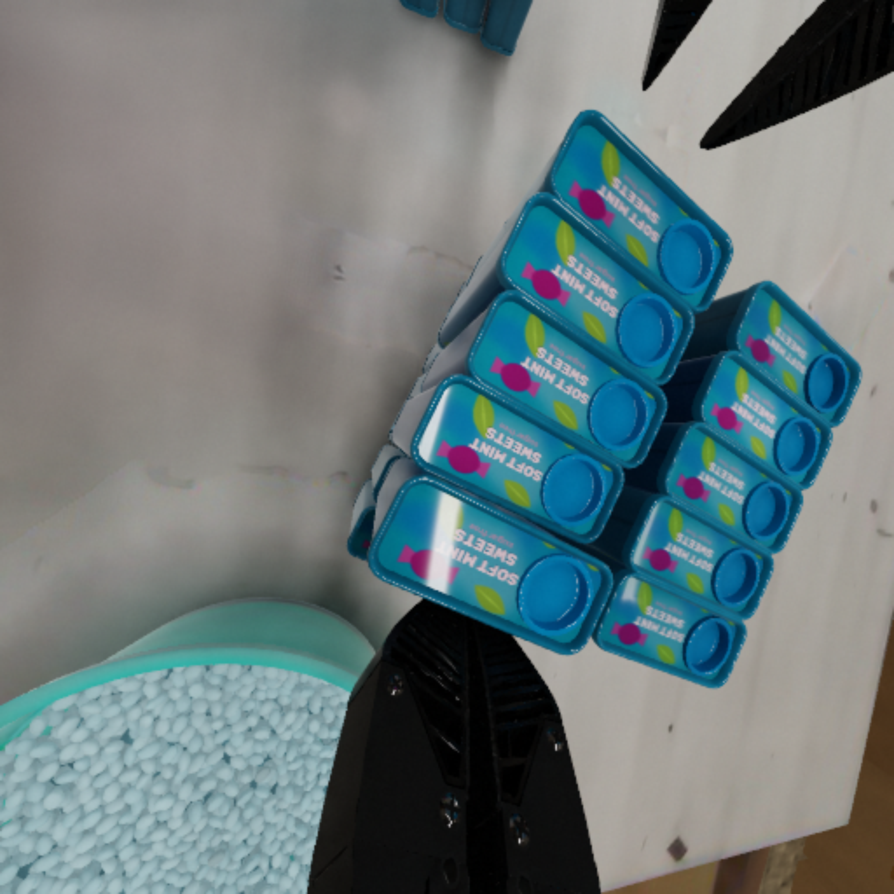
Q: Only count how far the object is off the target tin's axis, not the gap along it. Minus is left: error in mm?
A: 2.5 mm
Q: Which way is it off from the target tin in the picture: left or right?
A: Right
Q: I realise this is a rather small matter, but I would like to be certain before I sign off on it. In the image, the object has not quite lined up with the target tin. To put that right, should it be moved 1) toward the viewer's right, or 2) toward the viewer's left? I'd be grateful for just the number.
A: 2
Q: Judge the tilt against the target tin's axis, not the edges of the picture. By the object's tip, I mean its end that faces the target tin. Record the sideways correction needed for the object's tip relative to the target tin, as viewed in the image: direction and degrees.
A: Left, 2.2°
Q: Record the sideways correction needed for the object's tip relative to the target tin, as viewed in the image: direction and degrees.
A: Left, 2.2°
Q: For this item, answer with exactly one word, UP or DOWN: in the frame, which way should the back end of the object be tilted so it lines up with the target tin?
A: DOWN
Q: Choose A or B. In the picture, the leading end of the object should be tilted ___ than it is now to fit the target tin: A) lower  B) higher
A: B
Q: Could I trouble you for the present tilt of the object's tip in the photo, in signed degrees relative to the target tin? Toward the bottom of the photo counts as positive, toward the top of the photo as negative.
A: +2.8°
